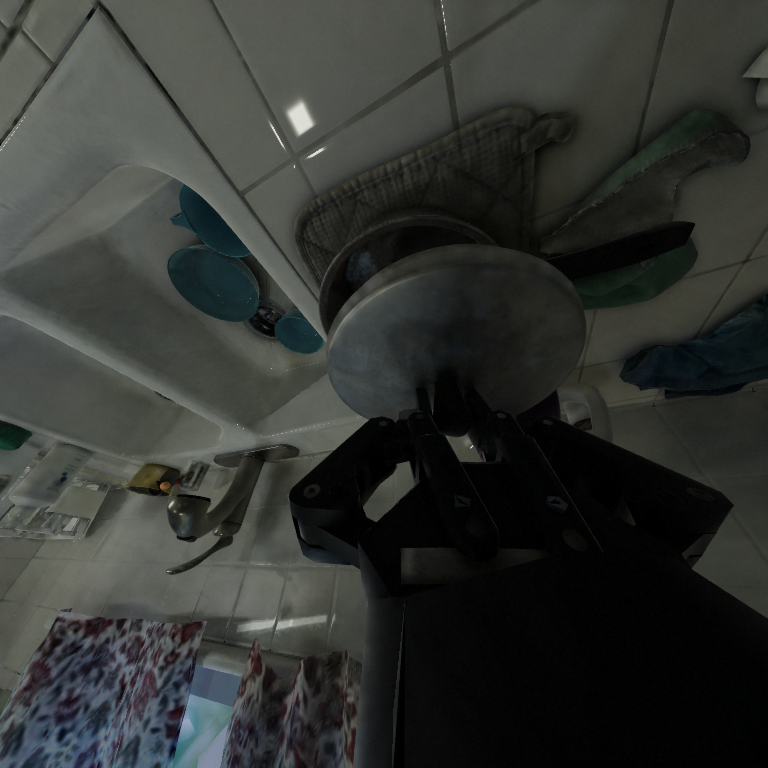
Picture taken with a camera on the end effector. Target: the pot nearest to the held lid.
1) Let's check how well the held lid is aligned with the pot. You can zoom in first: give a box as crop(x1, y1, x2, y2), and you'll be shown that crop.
crop(290, 10, 700, 420)
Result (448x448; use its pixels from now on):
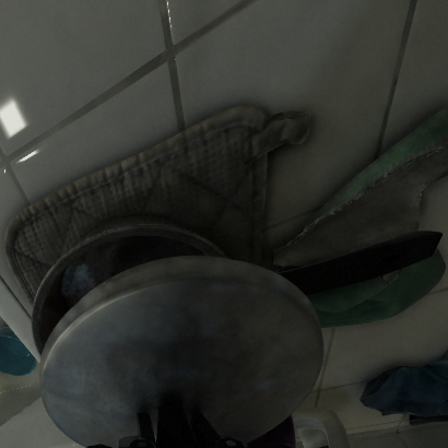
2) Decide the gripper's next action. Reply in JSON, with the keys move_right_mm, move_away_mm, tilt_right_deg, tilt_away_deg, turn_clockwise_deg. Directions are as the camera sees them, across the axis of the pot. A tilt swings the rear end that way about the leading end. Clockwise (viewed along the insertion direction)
{"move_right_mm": -18.1, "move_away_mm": 9.4, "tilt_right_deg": -1, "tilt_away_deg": -1, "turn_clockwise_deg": 0}
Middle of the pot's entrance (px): (137, 341)
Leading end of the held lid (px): (166, 375)
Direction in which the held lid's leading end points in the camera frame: [0.02, -0.79, 0.61]
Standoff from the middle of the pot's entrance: 51.3 mm
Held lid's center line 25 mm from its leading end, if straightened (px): (170, 406)
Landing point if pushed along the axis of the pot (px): (159, 327)
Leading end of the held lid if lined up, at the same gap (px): (139, 388)
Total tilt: 1 degree
